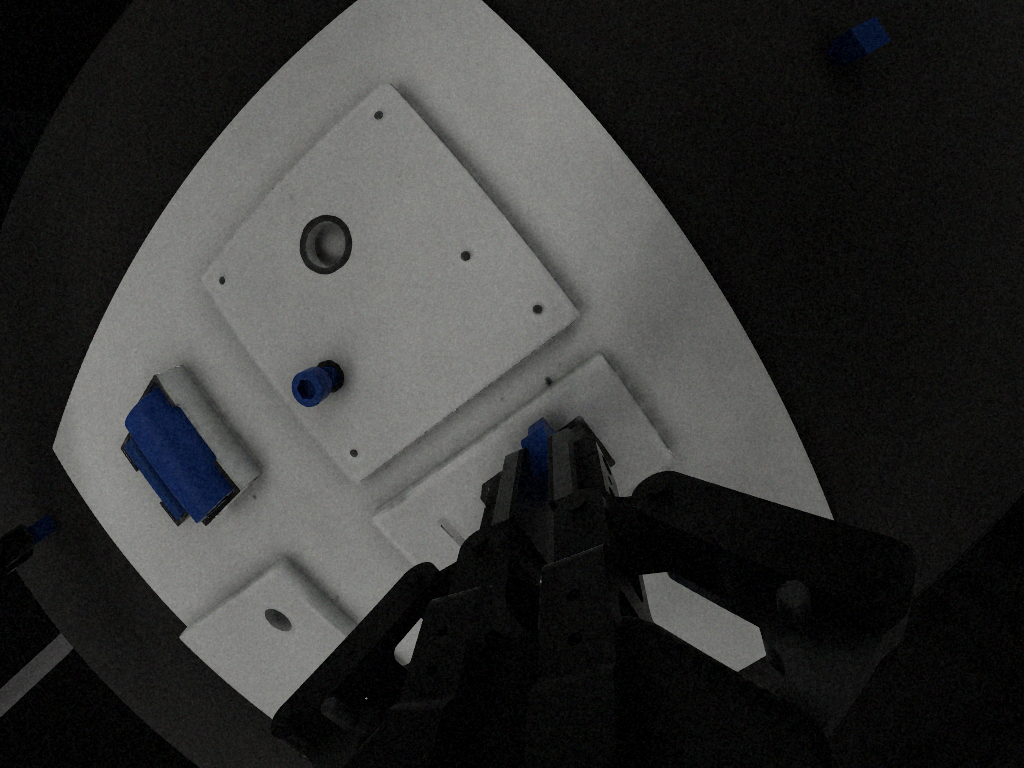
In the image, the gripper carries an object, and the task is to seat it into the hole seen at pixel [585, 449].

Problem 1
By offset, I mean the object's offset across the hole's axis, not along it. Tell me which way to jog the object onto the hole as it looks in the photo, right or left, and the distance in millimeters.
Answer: Right, 11.8 millimeters
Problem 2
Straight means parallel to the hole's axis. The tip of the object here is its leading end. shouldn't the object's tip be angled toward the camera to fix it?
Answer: no
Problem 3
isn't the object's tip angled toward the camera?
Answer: yes
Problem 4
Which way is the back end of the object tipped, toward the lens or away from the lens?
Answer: Away from the lens
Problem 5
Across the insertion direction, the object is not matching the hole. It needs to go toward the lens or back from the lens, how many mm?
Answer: Back from the lens, 6.5 mm.
